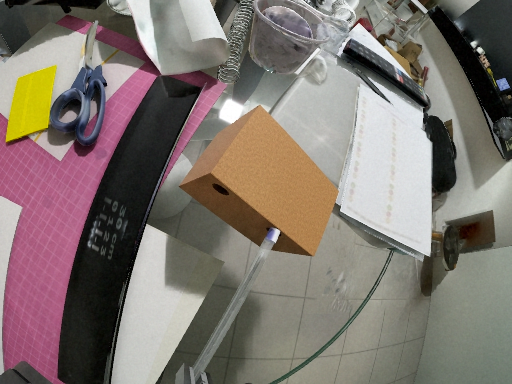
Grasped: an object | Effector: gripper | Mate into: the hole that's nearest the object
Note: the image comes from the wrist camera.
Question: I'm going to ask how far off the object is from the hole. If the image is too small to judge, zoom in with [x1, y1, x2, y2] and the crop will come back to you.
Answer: [240, 200, 340, 300]
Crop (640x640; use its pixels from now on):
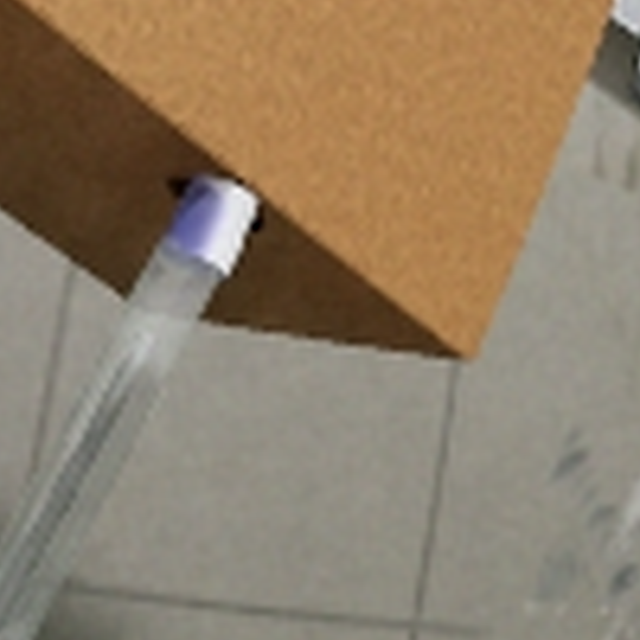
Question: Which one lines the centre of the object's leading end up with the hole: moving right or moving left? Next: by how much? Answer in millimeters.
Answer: left, 0.2 mm
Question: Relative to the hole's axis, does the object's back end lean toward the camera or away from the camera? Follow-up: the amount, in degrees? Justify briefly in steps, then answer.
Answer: If it were straight, the object would be seen about 72° from end-on
It's seen about 71° from end-on
Its back end leans 72 - 71 = 1° toward the camera, so its leading end points away from the camera
=> toward, 1 deg
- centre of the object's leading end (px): [225, 189]
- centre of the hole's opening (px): [216, 204]
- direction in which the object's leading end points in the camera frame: [0.45, -0.79, 0.42]
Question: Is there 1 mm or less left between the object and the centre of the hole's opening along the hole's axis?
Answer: yes
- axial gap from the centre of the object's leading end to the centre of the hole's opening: 0.0 mm
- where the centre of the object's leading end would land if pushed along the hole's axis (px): [225, 189]
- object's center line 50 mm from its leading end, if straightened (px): [8, 611]
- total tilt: 1 deg
